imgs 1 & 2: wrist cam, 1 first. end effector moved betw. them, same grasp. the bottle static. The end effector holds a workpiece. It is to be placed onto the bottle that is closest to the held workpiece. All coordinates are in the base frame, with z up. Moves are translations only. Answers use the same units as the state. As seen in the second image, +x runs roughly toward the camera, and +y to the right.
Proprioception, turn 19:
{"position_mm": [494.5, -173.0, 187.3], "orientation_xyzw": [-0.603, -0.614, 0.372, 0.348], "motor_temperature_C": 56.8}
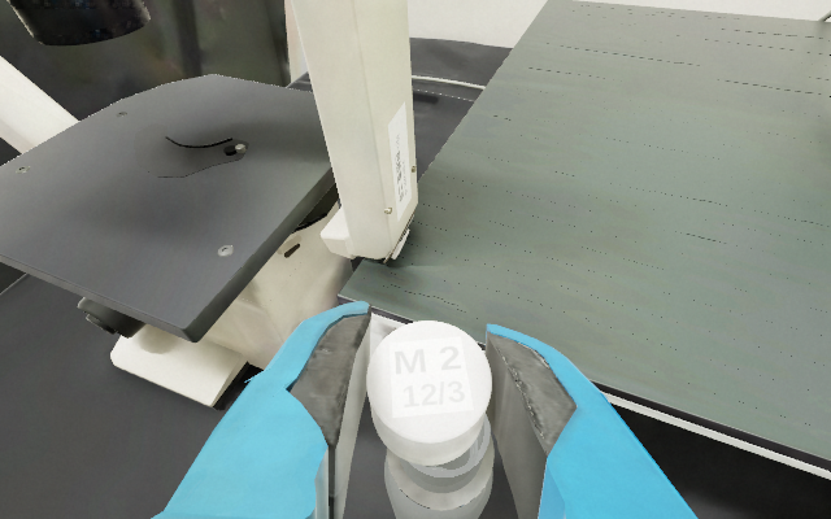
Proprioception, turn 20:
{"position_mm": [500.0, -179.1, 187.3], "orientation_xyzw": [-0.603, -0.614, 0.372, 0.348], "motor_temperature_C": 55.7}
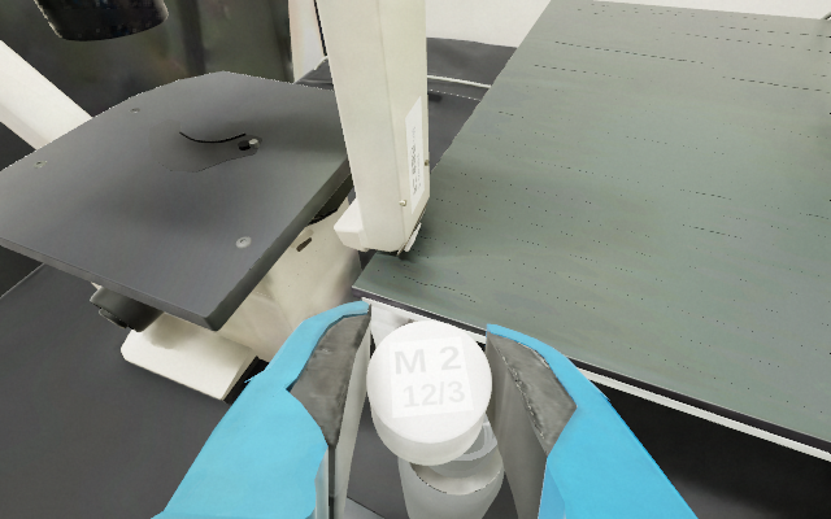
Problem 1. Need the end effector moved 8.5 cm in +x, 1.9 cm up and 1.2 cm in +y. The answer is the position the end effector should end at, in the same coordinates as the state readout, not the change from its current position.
[585.0, -167.1, 206.3]
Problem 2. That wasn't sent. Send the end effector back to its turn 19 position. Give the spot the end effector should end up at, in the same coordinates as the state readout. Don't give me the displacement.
[494.5, -173.0, 187.3]
